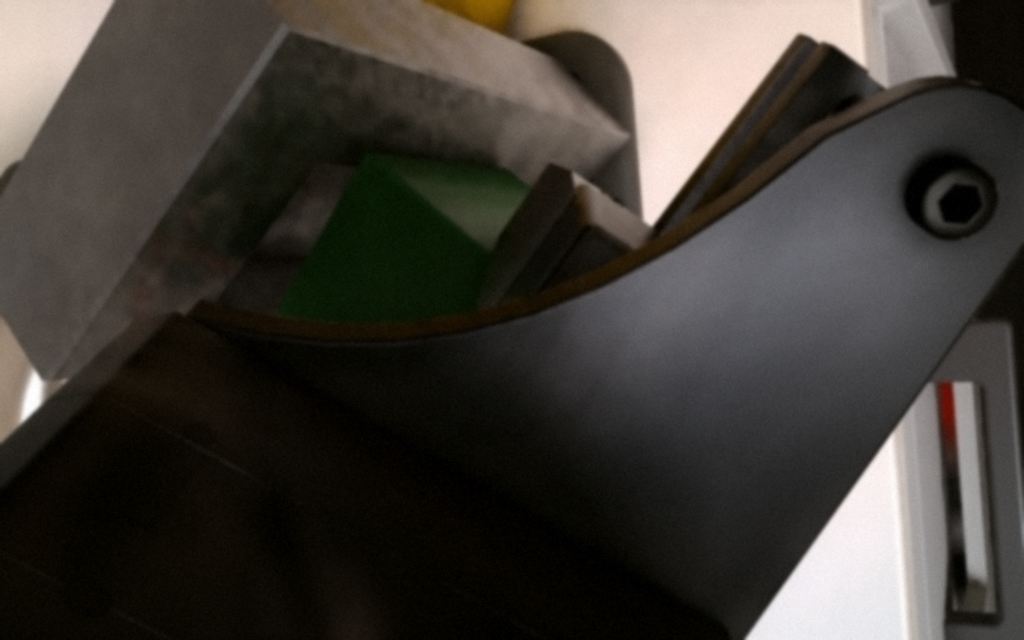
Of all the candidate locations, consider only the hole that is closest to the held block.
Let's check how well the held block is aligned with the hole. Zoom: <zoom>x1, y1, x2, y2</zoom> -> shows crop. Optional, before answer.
<zoom>150, 0, 700, 550</zoom>
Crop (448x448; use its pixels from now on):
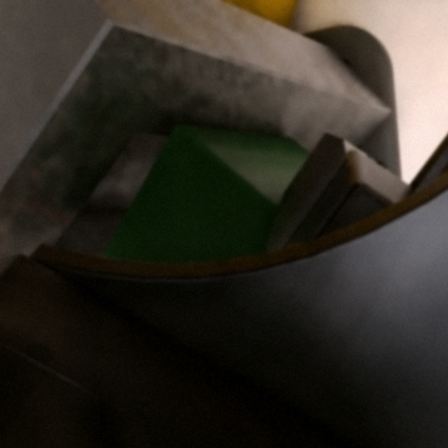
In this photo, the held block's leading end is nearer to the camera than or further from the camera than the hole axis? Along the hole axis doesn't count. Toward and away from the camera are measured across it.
nearer
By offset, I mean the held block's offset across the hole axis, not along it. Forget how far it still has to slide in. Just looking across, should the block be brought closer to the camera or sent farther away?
farther away
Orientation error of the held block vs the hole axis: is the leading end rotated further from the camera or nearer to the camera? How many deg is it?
1° further
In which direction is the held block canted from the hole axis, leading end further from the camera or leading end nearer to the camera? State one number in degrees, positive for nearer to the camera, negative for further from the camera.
-1
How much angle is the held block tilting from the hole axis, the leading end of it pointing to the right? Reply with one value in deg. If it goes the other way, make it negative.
-9
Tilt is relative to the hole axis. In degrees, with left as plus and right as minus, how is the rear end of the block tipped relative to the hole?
-9°
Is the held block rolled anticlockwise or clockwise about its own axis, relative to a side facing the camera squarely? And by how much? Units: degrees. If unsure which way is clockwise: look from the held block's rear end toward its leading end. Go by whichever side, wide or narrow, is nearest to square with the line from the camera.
21° anticlockwise
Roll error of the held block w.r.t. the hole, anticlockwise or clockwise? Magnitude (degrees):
0°
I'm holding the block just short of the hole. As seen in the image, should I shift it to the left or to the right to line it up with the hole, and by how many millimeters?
To the left, 6.3 mm
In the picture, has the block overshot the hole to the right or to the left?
It has overshot to the right.
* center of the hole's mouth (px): (169, 201)
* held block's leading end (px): (204, 189)
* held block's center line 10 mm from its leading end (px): (243, 223)
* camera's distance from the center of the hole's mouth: 14.4 cm
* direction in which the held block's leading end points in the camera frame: [-0.73, -0.62, 0.30]
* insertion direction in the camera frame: [-0.61, -0.74, 0.29]
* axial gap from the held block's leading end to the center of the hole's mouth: 3.8 mm
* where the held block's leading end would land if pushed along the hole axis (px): (192, 174)
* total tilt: 9°
